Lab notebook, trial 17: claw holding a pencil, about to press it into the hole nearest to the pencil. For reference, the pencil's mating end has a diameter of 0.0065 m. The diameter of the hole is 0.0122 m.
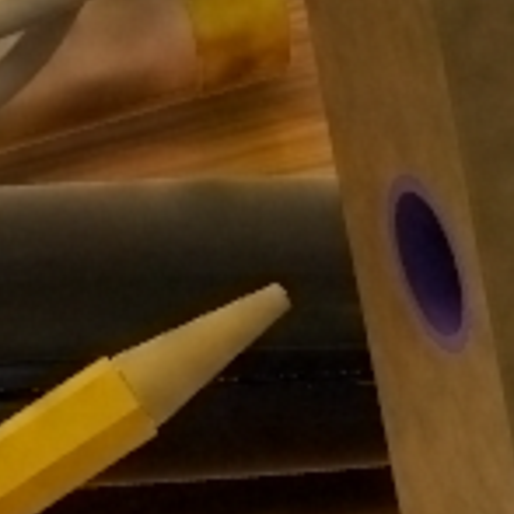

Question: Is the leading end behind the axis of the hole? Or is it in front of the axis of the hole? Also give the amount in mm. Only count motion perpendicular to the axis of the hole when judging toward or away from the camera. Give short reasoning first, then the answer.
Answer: Leading end at (284, 294), hole at (428, 264)
Gap along the axis ≈ 12.9 mm
Pushed straight in, it lands at (429, 247)
Its miss has a component of 5.7 px toward the viewer
Scale that way ≈ 4.25 px/mm
Offset = 5.7 / 4.25 = 1.3 mm
So: In front, 1.3 mm
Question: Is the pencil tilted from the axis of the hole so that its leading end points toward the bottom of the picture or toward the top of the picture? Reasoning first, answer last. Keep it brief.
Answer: Leading end at (284, 294)
20 mm back along its center line: (74, 431)
If it were straight, that would be at (55, 367)
The difference has a component of 67.5 px toward the bottom of the picture
At about 12.69 px/mm, that's 67.5 / 12.69 = 5.3 mm
Its tail end leans asin(5.3 / 20) = 15° that way, so its leading end points toward the top of the picture
So: Up
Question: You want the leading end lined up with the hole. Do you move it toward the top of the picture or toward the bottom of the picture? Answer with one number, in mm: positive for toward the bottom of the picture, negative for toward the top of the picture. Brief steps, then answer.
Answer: Leading end at (284, 294), hole at (428, 264)
Gap along the axis ≈ 12.9 mm
Pushed straight in, it lands at (429, 247)
Its miss has a component of 15.5 px toward the top of the picture
Scale that way ≈ 12.49 px/mm
Offset = 15.5 / 12.49 = 1.2 mm
So: 1.2
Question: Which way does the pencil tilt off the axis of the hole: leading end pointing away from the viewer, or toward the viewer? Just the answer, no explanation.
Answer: Toward
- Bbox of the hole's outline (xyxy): [394, 190, 463, 336]
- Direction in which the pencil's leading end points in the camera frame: [0.83, -0.55, 0.04]
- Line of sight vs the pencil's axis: 87 degrees
